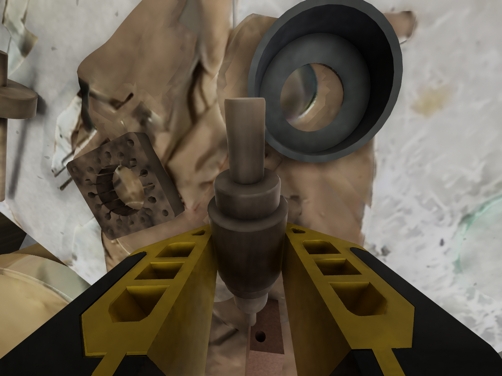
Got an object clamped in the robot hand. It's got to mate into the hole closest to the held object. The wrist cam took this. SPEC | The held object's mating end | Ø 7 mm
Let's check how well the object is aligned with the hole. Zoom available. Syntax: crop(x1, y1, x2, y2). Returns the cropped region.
crop(200, 276, 300, 376)
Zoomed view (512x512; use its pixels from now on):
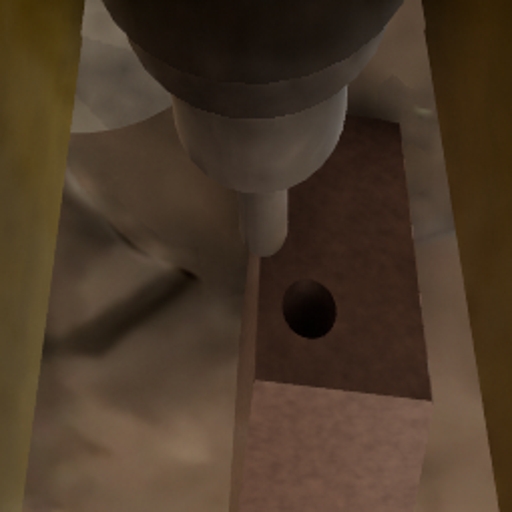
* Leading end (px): (263, 229)
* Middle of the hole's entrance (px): (309, 308)
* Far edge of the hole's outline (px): (312, 279)
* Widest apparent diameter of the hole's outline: 61 px
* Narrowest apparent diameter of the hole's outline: 53 px
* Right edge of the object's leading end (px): (288, 234)
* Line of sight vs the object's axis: 24°
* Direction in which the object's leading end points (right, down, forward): [0.02, 0.87, 0.49]
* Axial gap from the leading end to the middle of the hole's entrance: 7.1 mm
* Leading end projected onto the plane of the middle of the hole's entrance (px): (259, 267)
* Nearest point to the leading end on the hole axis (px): (314, 269)
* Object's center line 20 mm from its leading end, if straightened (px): (277, 117)

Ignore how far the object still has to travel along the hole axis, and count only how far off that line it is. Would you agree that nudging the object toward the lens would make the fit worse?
No

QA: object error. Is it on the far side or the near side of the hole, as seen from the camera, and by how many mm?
Far side, 3.9 mm

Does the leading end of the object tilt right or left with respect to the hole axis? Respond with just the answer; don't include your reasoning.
Right

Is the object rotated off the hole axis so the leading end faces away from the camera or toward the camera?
Away

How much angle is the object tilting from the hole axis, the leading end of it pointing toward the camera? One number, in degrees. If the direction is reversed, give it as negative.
-15
